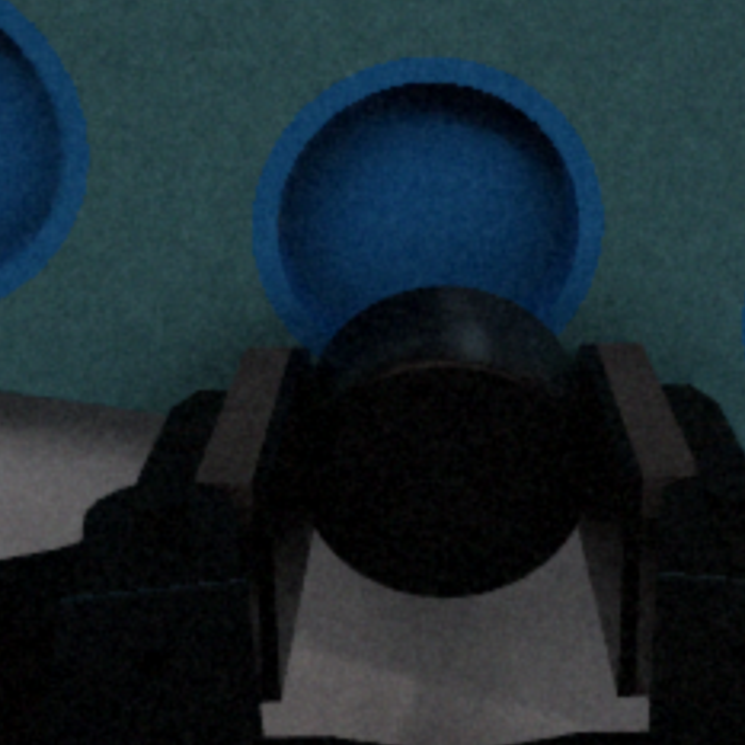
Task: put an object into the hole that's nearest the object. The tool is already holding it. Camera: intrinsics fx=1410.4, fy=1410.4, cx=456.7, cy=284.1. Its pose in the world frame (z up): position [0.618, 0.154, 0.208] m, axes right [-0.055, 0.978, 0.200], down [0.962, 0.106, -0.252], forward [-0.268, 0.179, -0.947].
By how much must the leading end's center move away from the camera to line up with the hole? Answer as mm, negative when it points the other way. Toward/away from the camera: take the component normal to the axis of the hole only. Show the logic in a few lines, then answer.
Leading end at (443, 406), hole at (429, 231)
Gap along the axis ≈ 4.0 mm
Pushed straight in, it lands at (441, 392)
Its miss has a component of 159.8 px farther from the camera
Scale that way ≈ 8.2 px/mm
Offset = 159.8 / 8.2 = 19.5 mm
Final answer: -19.5

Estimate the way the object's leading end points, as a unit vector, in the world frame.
[-0.64, 0.09, -0.76]

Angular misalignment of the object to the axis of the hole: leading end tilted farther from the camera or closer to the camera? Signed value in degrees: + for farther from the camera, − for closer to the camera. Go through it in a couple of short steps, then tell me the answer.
Leading end at (443, 406)
10 mm back along its center line: (445, 453)
If it were straight, that would be at (451, 446)
The difference has a component of 6.2 px farther from the camera
At about 8.41 px/mm, that's 6.2 / 8.41 = 0.7 mm
Its tail end leans asin(0.7 / 10) = 4° that way, so its leading end points closer to the camera
Final answer: -4

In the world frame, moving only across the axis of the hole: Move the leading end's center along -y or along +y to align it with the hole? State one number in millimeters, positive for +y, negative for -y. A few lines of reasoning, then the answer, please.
Move right ≈ 2.3 mm, along [-0.25, 0.94, 0.23]
Move farther from the camera ≈ -19.5 mm, along [0.78, 0.33, -0.53]
y: 2.3 × 0.94 + -19.5 × 0.33 = -4.3 mm
Final answer: -4.3

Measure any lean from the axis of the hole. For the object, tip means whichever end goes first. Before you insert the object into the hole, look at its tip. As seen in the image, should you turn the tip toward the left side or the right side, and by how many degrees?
The left side, 4 degrees

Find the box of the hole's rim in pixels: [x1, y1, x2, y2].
[277, 83, 578, 370]

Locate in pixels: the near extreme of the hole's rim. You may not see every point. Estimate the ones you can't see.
(400, 85)

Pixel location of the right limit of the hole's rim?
(577, 202)

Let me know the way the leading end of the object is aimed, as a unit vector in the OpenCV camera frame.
[-0.03, -0.42, 0.91]
